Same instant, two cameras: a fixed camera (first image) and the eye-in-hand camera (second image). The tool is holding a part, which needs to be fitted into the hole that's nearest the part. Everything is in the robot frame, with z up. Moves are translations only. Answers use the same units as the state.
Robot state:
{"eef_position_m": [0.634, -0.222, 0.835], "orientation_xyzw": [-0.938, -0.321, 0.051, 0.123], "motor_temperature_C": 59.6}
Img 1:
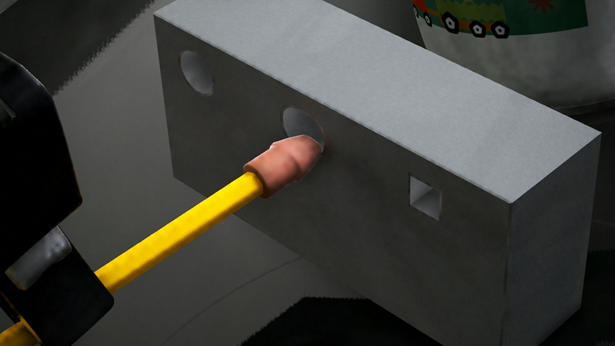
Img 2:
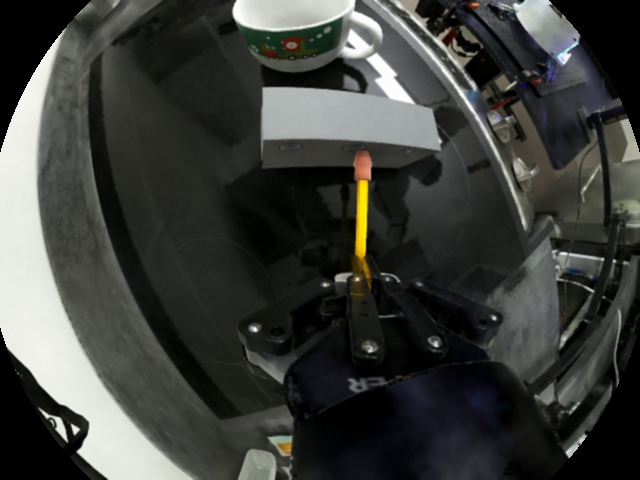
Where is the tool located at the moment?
[0.634, -0.222, 0.835]
